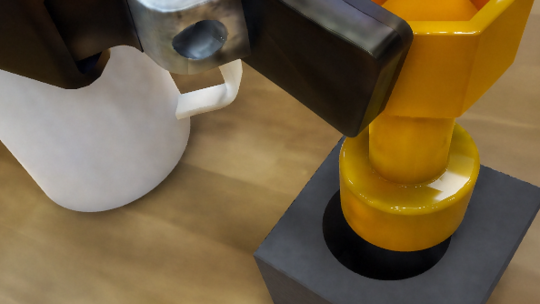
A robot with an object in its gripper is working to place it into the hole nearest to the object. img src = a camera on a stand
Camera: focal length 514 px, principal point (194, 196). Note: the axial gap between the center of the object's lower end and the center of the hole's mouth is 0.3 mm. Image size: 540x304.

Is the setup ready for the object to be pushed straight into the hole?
No. Move the object 3.3 mm left and 6.8 mm towards the camera. Then guide it straight in.
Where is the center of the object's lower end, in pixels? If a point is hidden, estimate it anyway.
(400, 201)
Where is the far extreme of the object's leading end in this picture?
(404, 154)
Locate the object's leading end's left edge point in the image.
(341, 196)
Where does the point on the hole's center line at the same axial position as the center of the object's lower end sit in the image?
(384, 223)
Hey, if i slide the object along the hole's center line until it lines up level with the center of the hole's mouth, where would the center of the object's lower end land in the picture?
(400, 201)
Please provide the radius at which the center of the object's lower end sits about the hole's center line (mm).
7.5 mm
